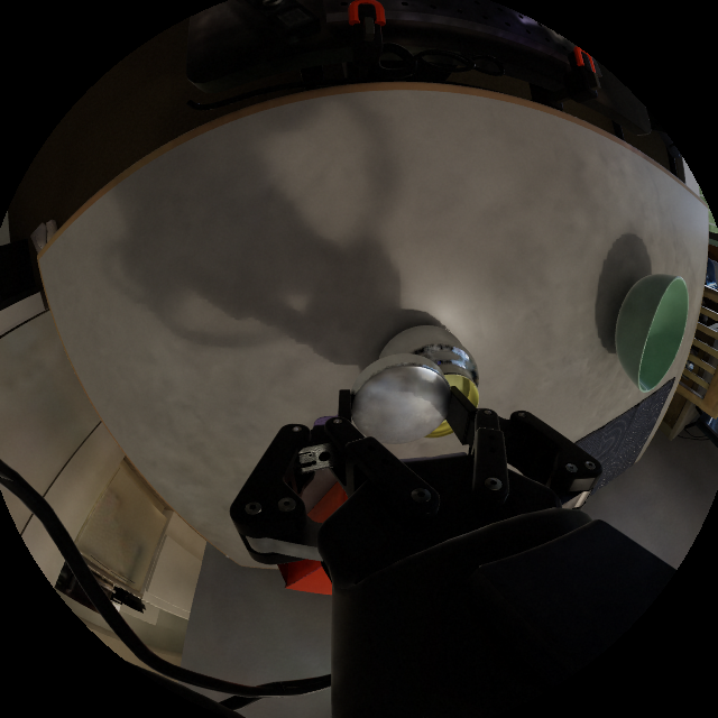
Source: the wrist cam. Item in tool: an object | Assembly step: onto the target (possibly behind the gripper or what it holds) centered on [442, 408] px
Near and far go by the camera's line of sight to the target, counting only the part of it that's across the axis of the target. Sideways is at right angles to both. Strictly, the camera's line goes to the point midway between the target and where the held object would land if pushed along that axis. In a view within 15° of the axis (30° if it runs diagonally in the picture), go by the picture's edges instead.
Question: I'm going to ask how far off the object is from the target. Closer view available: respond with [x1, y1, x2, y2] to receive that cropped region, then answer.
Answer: [250, 260, 510, 520]
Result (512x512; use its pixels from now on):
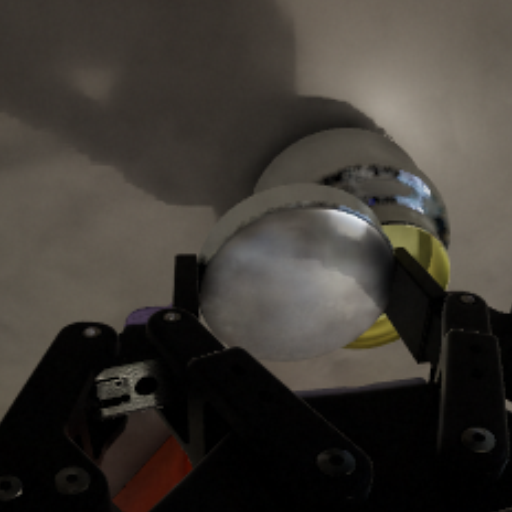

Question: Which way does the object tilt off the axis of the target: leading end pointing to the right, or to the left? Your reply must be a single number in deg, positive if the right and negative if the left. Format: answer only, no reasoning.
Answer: 1

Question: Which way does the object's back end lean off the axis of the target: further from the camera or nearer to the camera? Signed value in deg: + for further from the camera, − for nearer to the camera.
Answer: 1

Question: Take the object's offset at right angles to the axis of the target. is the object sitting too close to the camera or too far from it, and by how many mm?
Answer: too close to the camera, 26 mm
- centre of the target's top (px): (378, 291)
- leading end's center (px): (294, 268)
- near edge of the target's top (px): (356, 230)
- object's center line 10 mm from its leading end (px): (299, 288)
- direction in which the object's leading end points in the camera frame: [-0.05, -0.48, 0.88]
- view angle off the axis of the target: 43°
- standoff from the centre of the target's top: 1 mm
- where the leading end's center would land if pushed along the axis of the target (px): (293, 266)
